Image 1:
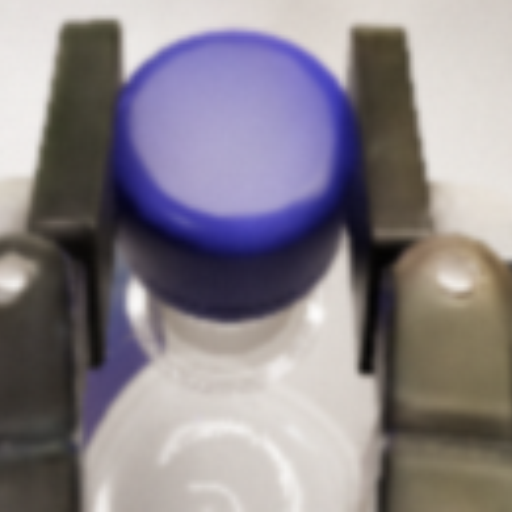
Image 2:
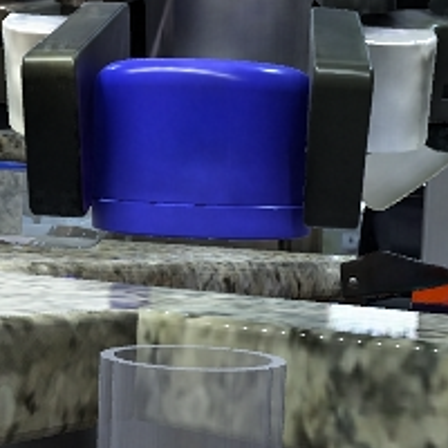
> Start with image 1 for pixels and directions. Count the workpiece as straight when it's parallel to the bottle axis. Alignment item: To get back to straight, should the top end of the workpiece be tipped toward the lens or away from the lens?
The top end should be tipped 3° toward the lens.
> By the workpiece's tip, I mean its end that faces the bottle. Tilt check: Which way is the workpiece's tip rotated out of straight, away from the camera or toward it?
The tip is rotated 3° toward the camera.
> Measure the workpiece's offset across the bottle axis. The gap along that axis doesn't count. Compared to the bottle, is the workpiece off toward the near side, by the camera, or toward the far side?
Toward the near side, 3.0 mm.
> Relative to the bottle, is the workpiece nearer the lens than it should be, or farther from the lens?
Nearer
